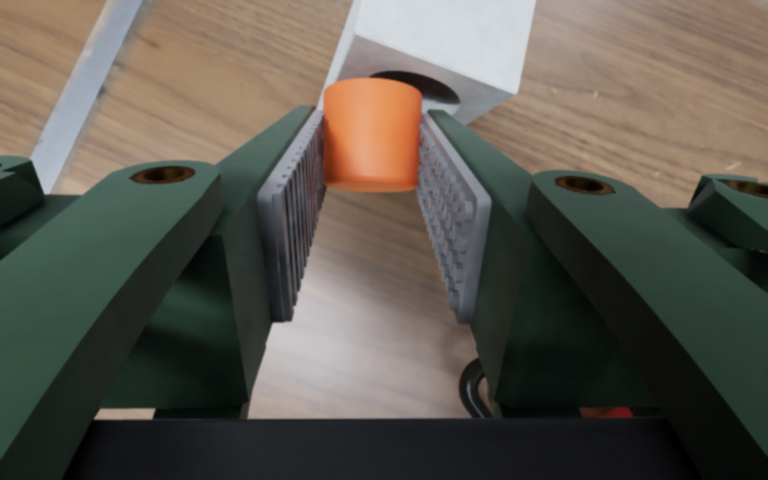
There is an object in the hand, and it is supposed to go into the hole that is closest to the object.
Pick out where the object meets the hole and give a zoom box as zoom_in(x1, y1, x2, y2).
zoom_in(200, 0, 540, 340)
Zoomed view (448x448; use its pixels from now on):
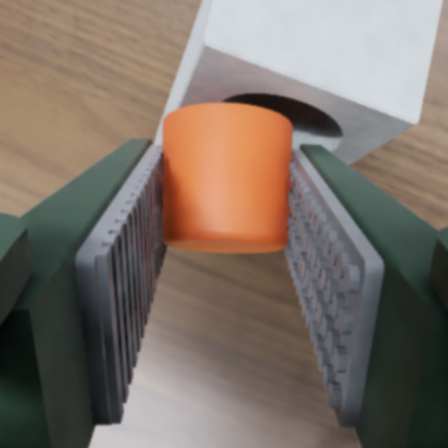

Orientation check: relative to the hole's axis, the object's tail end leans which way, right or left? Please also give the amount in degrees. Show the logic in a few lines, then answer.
Leading end at (228, 127)
20 mm back along its center line: (225, 221)
If it were straight, that would be at (207, 217)
The difference has a component of 18.3 px right
At about 4.77 px/mm, that's 18.3 / 4.77 = 3.8 mm
Its tail end leans asin(3.8 / 20) = 11° that way, so its leading end points left
So: 11° right

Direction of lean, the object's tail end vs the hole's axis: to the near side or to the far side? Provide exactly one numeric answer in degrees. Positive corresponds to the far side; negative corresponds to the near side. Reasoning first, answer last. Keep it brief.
If it were straight, the object would be seen about 67° from end-on
It's seen about 71° from end-on
Its tail end leans 71 - 67 = 4° to the far side, so its leading end points to the near side
So: 4

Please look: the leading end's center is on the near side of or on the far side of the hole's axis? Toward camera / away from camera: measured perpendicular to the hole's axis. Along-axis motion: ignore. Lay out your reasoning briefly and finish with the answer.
Leading end at (228, 127), hole at (278, 128)
Gap along the axis ≈ 3.0 mm
Pushed straight in, it lands at (231, 114)
Its miss has a component of 2.5 px to the near side
Scale that way ≈ 2.05 px/mm
Offset = 2.5 / 2.05 = 1.2 mm
So: near side

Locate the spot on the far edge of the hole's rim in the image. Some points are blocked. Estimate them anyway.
(270, 152)

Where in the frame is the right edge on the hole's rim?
(341, 143)

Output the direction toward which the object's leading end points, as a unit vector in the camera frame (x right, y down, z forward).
[0.03, -1.00, -0.01]

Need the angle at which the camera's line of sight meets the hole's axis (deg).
66
